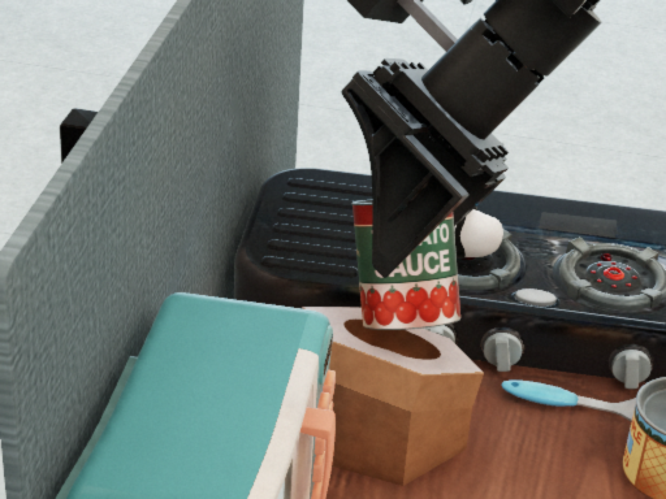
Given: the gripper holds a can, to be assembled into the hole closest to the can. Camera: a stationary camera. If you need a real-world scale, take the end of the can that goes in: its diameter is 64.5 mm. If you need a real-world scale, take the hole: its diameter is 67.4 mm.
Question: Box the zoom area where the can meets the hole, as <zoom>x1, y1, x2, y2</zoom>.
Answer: <zoom>300, 200, 500, 400</zoom>
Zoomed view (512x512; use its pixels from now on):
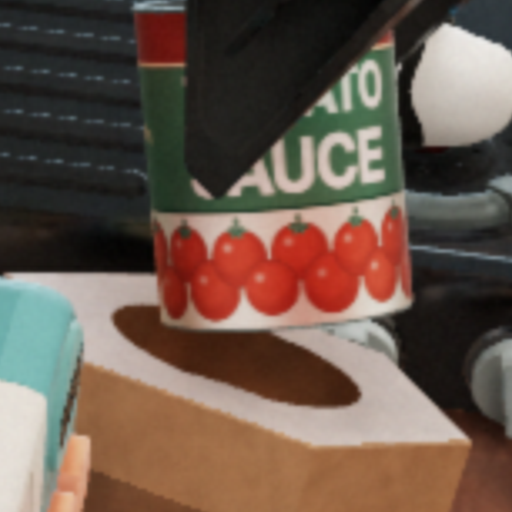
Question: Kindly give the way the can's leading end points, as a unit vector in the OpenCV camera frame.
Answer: [0.08, 0.99, 0.08]
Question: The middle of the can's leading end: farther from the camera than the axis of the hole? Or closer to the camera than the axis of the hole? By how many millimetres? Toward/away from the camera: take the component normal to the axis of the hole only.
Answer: Hard to tell from this view: probably between 11.0 mm closer and 4.0 mm farther. A closer look or another angle would help.
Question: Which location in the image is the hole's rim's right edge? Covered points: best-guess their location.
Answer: [361, 396]
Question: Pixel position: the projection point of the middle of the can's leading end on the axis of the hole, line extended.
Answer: [254, 300]
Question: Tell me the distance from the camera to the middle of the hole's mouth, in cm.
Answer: 95.0 cm
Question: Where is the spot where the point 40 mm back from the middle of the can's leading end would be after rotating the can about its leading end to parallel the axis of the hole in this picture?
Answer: [335, 169]
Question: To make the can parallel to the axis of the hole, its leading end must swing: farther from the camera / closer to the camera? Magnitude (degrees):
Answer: Farther, 5.9°
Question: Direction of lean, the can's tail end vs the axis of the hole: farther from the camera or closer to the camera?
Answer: Farther
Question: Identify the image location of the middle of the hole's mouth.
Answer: [236, 355]
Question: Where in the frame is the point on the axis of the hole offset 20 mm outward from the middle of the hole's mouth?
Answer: [260, 283]
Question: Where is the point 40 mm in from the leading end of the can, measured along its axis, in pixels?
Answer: [274, 159]
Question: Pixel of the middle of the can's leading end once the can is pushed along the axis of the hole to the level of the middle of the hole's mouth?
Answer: [268, 368]
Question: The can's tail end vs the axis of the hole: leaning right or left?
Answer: Left
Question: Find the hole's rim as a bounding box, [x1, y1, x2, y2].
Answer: [111, 304, 360, 408]
